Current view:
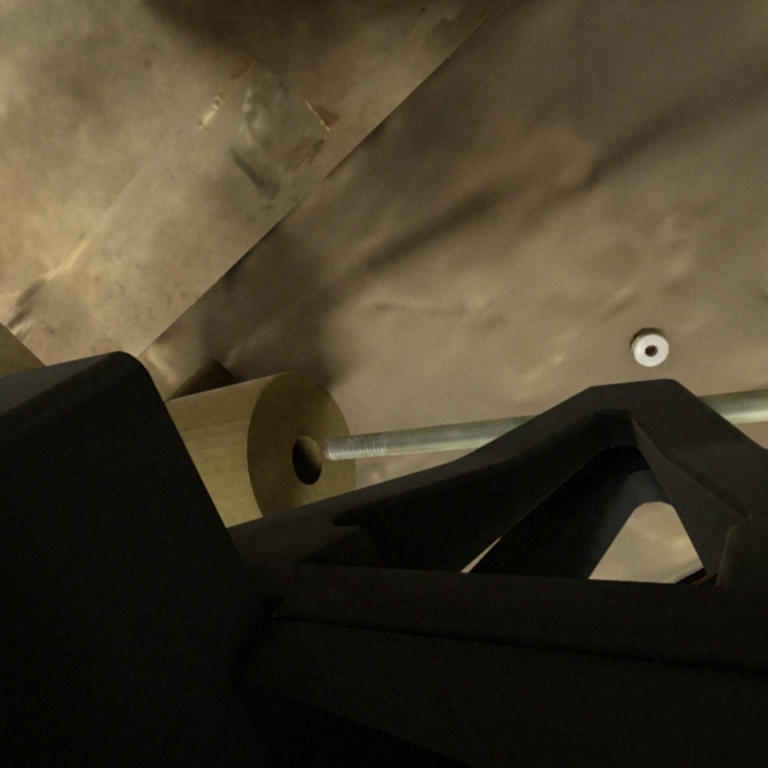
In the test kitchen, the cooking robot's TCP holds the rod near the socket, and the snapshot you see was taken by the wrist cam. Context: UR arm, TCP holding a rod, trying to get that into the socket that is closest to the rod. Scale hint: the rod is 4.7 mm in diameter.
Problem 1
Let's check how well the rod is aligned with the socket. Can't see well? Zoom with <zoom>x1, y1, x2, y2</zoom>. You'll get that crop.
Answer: <zoom>260, 390, 410, 540</zoom>
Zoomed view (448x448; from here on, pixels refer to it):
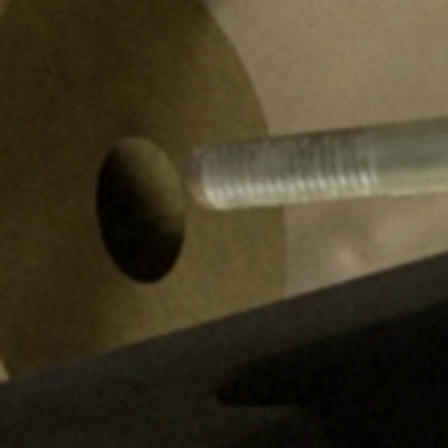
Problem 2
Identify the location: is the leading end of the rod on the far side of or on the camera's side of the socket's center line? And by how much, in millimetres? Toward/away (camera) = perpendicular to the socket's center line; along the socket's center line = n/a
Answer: 0.5 mm to the far side
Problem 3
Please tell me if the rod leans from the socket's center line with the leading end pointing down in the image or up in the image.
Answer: up
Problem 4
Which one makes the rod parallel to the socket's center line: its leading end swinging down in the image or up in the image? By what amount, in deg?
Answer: 3 deg down
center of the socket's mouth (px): (142, 209)
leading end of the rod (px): (188, 179)
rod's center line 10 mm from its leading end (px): (311, 166)
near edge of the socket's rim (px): (97, 217)
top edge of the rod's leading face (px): (185, 147)
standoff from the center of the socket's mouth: 3.9 mm
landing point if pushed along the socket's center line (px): (142, 186)
